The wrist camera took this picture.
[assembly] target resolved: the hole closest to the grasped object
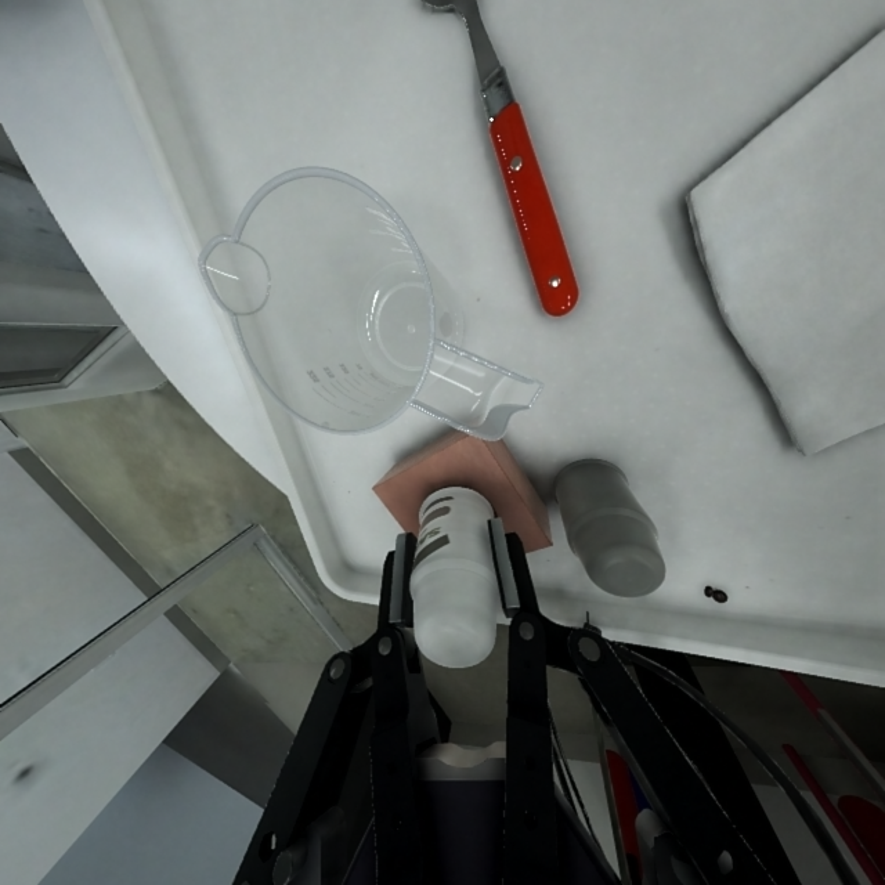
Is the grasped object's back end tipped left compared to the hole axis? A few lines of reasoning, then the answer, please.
Leading end at (456, 516)
50 mm back along its center line: (455, 592)
If it were straight, that would be at (431, 588)
The difference has a component of 24.4 px right
At about 2.36 px/mm, that's 24.4 / 2.36 = 10.3 mm
Its back end leans asin(10.3 / 50) = 12° that way, so its leading end points left
So: no
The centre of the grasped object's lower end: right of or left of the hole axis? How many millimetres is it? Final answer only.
left, 2.3 mm
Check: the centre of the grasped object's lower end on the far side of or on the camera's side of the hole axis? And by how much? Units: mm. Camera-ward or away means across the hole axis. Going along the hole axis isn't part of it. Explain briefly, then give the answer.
Leading end at (456, 516), hole at (459, 519)
Gap along the axis ≈ 6.7 mm
Pushed straight in, it lands at (458, 510)
Its miss has a component of 8.4 px towards the camera
Scale that way ≈ 1.26 px/mm
Offset = 8.4 / 1.26 = 6.7 mm
So: camera's side, 6.7 mm
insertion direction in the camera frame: [0.27, -0.37, 0.89]
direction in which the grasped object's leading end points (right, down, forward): [0.06, -0.39, 0.92]
